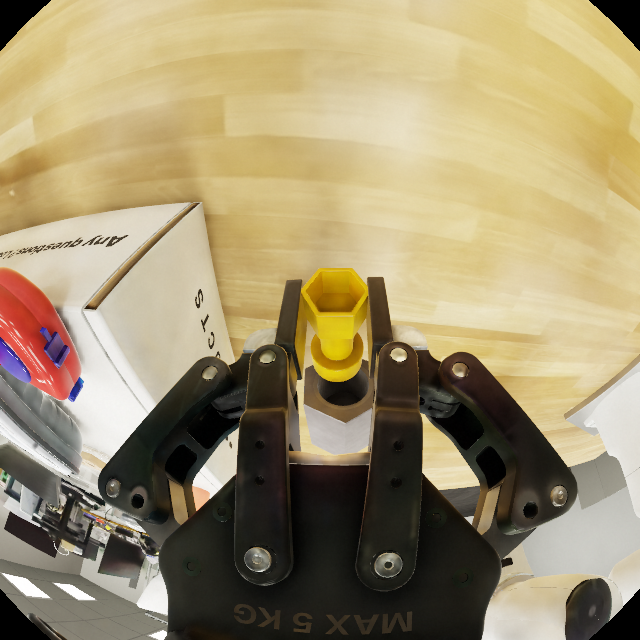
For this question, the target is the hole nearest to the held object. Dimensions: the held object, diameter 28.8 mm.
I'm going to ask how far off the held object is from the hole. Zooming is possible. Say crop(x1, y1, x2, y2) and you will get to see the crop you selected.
crop(200, 240, 430, 470)
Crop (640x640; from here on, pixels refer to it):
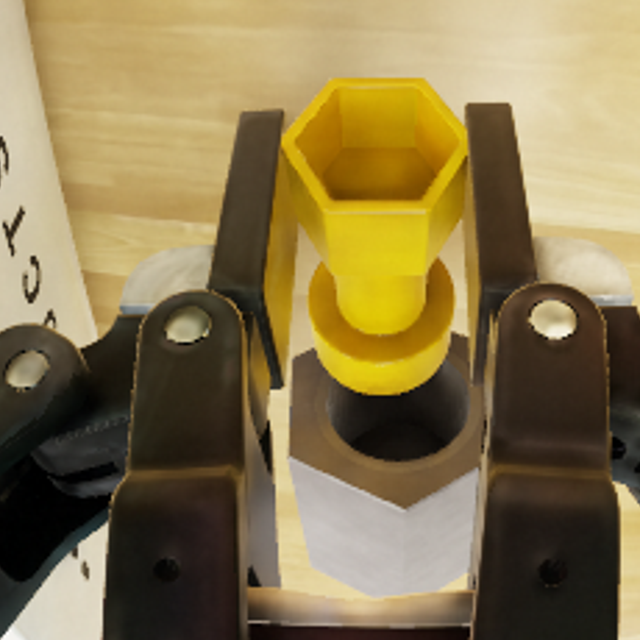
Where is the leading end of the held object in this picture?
(382, 332)
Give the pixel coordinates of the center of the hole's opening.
(398, 400)
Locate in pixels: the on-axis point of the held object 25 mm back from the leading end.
(380, 275)
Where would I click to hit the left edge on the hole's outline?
(326, 401)
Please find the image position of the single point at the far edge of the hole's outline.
(397, 345)
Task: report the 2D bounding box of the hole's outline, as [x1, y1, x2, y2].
[326, 345, 470, 461]
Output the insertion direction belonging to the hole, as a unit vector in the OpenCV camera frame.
[0.06, 0.74, 0.66]
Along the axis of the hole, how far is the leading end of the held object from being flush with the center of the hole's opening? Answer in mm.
7.3 mm
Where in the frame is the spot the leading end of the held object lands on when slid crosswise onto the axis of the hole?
(398, 379)
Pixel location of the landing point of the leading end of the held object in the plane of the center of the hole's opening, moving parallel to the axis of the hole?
(382, 354)
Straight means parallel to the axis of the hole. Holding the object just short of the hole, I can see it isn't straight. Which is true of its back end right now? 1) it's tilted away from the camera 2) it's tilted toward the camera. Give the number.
2
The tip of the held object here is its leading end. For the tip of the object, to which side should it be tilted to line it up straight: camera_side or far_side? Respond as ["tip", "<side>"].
["tip", "camera_side"]
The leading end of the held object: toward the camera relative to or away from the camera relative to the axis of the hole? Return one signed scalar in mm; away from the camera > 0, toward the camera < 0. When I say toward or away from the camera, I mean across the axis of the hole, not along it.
12.5
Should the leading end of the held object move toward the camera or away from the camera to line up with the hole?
Toward
